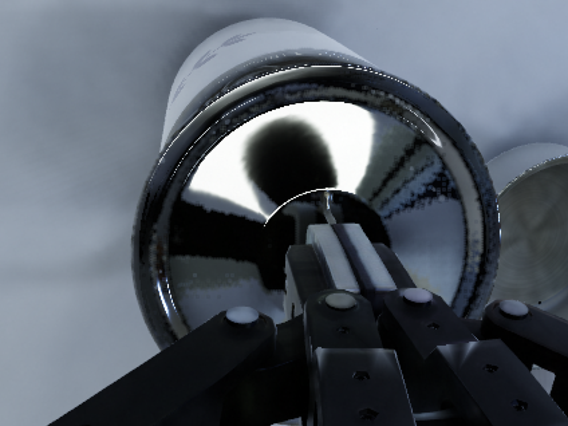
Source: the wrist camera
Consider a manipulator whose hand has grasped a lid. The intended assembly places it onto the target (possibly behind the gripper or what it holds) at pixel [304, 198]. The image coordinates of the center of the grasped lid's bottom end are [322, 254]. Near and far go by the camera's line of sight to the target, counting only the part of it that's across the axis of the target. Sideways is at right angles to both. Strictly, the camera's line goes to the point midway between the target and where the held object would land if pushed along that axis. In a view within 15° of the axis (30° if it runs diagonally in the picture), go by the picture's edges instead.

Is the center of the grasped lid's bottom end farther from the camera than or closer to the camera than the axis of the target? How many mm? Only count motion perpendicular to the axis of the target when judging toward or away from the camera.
11.9 mm farther
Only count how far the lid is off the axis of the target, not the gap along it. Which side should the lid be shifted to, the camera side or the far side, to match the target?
The camera side, 11.9 mm.
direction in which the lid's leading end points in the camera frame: [0.01, -0.27, 0.96]
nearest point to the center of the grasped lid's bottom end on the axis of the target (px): [311, 214]
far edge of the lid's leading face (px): [376, 384]
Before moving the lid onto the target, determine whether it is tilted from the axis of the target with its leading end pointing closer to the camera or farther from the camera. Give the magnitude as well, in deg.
7.5° farther
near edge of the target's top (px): [243, 61]
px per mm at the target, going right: 3.7
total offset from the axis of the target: 12.0 mm
